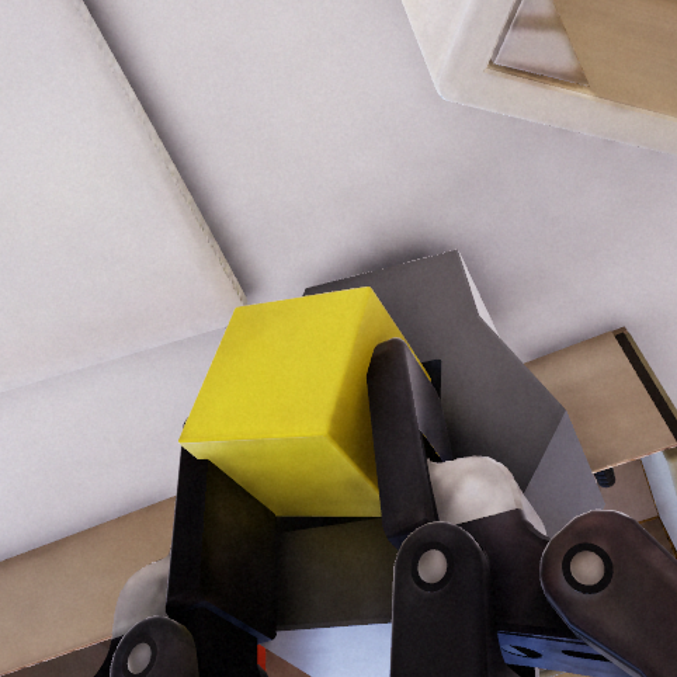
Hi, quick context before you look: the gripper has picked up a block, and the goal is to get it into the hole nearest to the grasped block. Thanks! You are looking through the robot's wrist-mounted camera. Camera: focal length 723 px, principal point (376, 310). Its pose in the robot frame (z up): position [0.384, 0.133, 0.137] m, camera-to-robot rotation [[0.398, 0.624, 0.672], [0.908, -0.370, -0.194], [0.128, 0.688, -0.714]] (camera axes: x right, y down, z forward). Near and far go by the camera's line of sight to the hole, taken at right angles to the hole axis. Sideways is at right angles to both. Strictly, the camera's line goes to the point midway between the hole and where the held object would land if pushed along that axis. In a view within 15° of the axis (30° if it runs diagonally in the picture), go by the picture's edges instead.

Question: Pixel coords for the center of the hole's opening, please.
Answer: (361, 442)
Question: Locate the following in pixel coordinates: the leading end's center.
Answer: (350, 446)
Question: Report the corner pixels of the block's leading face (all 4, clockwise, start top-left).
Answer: (308, 386), (432, 378), (403, 521), (266, 517)
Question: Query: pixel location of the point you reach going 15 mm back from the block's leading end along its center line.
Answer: (314, 406)
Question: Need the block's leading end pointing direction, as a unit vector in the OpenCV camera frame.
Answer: [0.42, 0.62, 0.66]
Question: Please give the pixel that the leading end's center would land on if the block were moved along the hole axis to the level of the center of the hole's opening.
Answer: (352, 449)
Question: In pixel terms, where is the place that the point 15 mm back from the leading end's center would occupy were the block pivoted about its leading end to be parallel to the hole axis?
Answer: (316, 406)
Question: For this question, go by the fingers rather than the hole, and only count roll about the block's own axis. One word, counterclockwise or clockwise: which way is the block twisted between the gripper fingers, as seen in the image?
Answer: clockwise
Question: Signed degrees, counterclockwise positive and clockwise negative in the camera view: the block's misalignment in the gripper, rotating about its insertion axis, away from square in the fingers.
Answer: -21°
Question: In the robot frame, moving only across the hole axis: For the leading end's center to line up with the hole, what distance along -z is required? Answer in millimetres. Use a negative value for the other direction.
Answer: 0.8
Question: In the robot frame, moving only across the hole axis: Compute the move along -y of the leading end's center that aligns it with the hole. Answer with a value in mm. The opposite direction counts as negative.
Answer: -2.0
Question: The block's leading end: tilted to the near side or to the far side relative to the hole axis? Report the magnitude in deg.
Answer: 1 deg to the near side
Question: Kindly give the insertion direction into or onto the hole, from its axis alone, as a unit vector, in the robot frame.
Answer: [1.00, 0.00, 0.00]
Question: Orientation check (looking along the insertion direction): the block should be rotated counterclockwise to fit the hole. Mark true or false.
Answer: True
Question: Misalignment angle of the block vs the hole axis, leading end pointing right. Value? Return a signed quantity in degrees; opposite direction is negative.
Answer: 1
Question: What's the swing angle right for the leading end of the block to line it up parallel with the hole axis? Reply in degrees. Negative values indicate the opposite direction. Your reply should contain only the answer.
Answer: -1
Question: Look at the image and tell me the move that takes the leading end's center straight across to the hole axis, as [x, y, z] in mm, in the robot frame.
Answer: [0.0, 2.0, -0.8]
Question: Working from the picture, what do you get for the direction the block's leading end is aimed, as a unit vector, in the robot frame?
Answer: [1.00, 0.02, 0.01]
